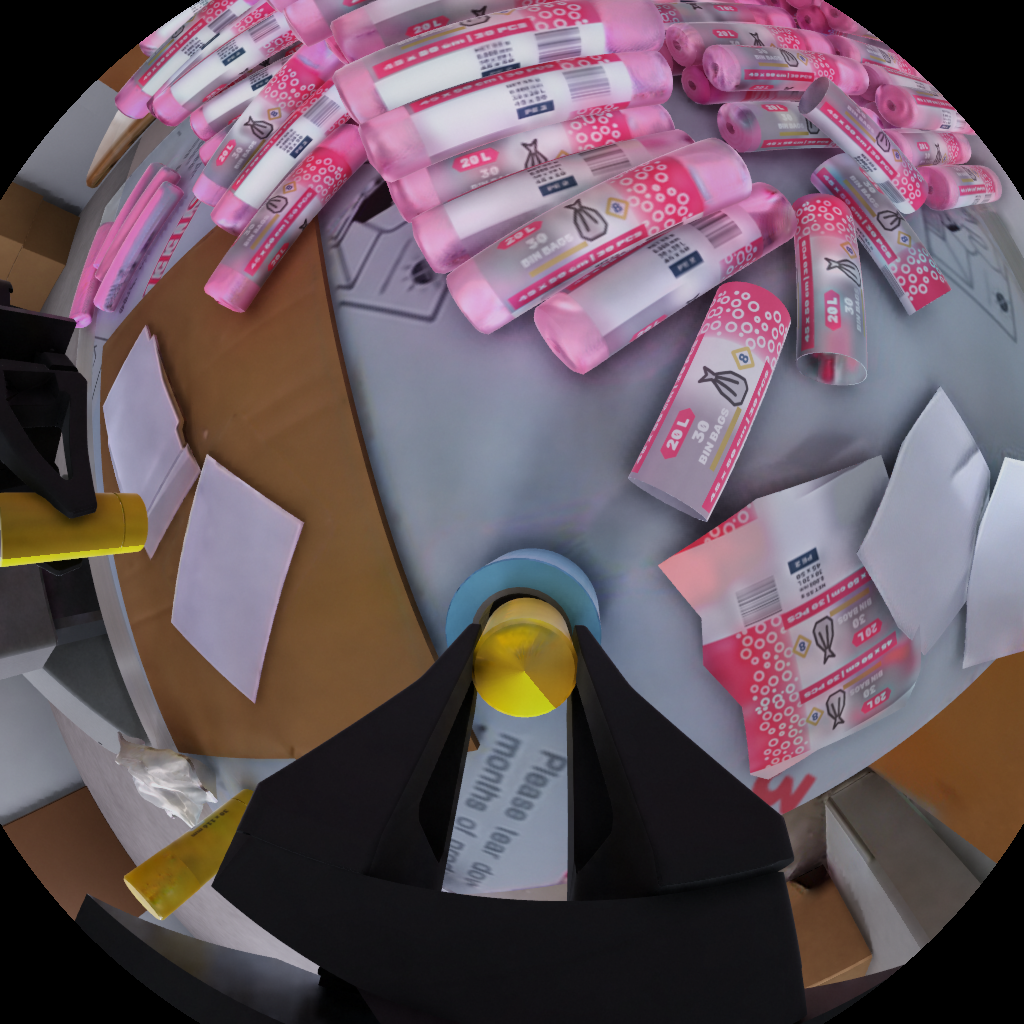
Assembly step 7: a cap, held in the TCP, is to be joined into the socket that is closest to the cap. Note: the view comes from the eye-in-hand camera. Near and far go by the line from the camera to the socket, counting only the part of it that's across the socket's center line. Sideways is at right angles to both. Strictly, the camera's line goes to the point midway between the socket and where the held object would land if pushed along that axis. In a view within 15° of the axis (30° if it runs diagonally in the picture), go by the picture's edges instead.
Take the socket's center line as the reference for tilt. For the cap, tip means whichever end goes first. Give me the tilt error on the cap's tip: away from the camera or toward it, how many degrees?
Away from the camera, 5.6°

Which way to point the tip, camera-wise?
Toward the camera.

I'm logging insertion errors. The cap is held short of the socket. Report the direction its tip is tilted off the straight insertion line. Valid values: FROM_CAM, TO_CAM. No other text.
FROM_CAM

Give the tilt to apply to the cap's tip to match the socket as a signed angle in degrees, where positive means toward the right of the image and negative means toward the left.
+5.5°

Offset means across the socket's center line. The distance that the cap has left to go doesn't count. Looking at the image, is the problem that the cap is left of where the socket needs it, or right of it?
It's right of it.

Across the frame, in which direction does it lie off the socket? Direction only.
right

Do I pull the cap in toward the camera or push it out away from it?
Push it out away from the camera, 1.0 mm.

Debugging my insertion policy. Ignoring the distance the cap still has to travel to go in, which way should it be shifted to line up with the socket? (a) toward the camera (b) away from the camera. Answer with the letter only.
b

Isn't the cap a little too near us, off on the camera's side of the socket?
Yes
